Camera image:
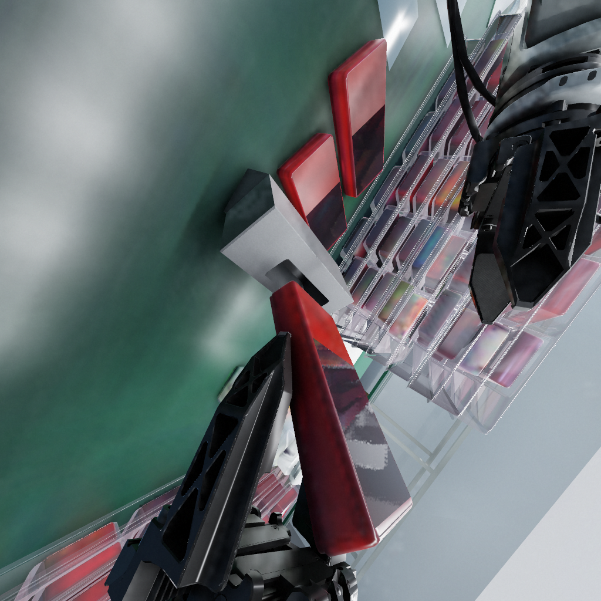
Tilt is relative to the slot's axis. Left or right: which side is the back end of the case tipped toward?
Right
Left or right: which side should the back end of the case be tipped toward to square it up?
Left
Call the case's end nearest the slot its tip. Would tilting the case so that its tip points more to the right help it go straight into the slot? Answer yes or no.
yes
